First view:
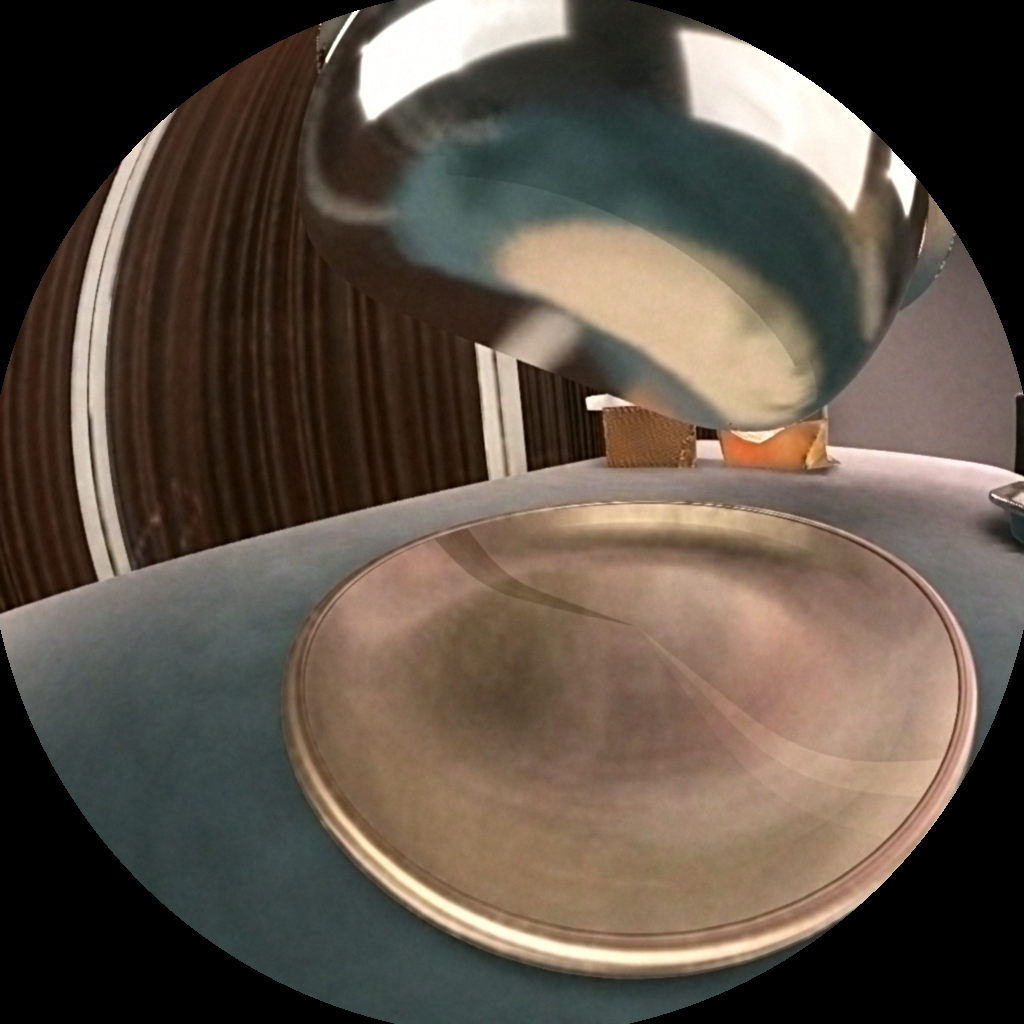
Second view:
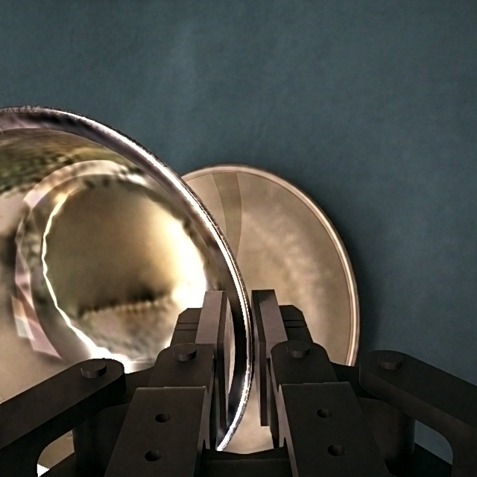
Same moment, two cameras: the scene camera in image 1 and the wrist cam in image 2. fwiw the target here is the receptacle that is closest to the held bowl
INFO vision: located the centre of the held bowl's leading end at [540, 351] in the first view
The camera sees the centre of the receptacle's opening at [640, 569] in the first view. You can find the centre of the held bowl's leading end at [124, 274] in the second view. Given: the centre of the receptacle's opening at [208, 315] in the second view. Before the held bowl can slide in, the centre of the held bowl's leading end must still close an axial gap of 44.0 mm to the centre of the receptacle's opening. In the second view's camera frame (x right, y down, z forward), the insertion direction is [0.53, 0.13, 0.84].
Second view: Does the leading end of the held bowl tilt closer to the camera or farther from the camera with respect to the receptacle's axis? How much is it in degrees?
13.9 degrees farther
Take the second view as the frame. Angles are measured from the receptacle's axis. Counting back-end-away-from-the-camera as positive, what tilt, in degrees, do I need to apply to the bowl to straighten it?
13.9 degrees
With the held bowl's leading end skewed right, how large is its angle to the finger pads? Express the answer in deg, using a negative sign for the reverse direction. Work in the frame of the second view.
18.4
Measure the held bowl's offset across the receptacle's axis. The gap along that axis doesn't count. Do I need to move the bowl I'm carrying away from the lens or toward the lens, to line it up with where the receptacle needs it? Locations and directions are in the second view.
I need to move it toward the lens.
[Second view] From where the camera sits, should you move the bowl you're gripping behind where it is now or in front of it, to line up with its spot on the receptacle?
In front
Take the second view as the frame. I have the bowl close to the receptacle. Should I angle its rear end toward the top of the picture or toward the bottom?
Top
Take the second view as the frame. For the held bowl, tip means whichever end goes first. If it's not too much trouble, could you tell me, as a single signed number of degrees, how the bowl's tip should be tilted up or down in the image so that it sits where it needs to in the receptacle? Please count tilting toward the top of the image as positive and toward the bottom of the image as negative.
-23.3°
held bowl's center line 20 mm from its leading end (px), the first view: [577, 262]
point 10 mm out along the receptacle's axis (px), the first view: [641, 522]
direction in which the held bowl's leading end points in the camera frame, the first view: [-0.36, 0.88, 0.31]
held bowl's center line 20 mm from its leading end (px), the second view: [95, 294]
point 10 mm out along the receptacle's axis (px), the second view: [195, 315]
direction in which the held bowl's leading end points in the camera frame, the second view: [0.31, -0.27, 0.91]
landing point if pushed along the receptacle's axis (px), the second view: [193, 281]
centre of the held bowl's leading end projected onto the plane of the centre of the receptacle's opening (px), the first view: [557, 573]
